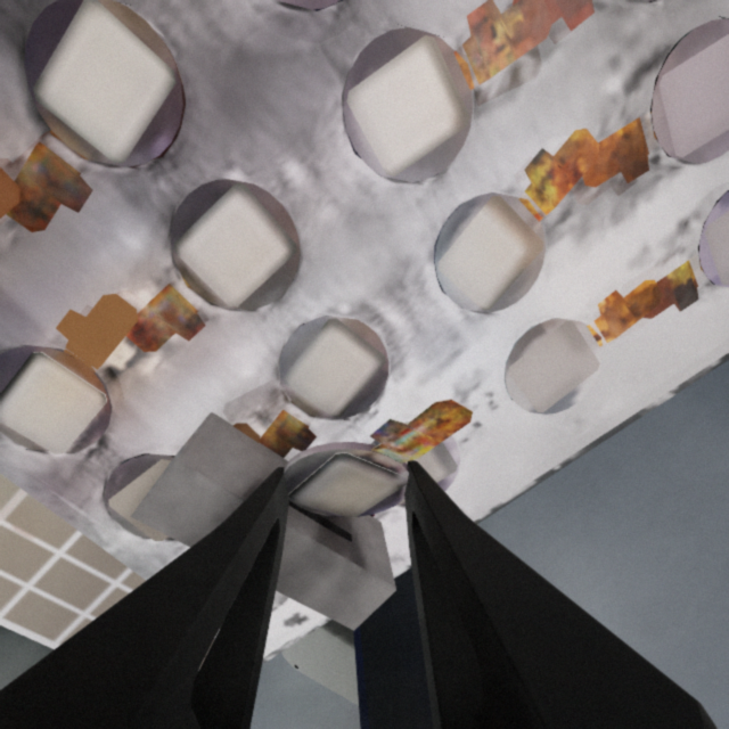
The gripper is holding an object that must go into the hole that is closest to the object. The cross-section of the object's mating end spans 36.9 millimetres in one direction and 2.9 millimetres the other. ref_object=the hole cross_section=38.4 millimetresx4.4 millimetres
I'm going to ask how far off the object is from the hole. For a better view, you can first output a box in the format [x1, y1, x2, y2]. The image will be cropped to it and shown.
[190, 310, 500, 620]
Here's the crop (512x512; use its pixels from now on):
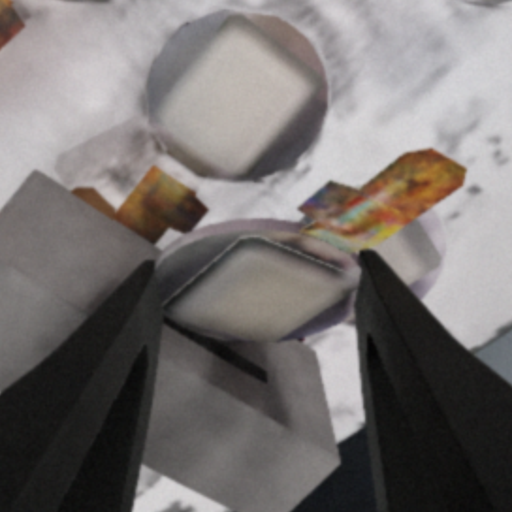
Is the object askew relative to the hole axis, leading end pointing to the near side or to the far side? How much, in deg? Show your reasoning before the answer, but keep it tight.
If it were straight, the object would be seen about 59° from end-on
It's seen about 36° from end-on
Its tail end leans 59 - 36 = 23° to the near side, so its leading end points to the far side
So: Far side, 23°
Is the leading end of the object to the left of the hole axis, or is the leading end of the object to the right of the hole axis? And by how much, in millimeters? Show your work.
Leading end at (205, 330), hole at (199, 337)
Gap along the axis ≈ 2.2 mm
Pushed straight in, it lands at (199, 337)
Its miss has a component of 0.8 px left
Scale that way ≈ 4.75 px/mm
Offset = 0.8 / 4.75 = 0.2 mm
So: Left, 0.2 mm
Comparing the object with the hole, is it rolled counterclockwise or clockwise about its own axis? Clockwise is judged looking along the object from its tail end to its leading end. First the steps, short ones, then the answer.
Across its leading end, its midline runs from (175, 321) to (234, 338)
Matched to the hole, that would run from (176, 315) to (233, 344)
So it's rolled about 11° counterclockwise
So: Counterclockwise
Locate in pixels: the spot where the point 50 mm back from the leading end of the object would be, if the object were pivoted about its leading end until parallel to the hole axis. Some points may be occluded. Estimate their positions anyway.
(363, 162)
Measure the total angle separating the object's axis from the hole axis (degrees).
25°
